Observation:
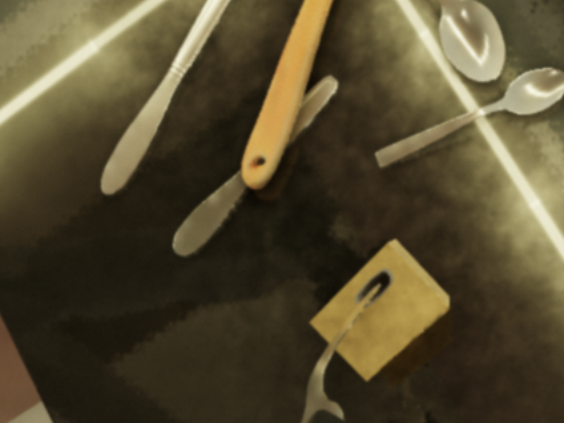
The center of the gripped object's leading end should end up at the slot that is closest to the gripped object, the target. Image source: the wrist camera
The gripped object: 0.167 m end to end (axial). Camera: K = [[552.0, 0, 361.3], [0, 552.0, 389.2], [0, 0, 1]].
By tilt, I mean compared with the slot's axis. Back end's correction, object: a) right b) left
a
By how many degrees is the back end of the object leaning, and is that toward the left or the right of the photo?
2°, toward the left.
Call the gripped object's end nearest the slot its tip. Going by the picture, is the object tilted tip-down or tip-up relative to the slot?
tip-up
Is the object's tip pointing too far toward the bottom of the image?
No
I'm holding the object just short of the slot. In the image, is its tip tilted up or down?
Up
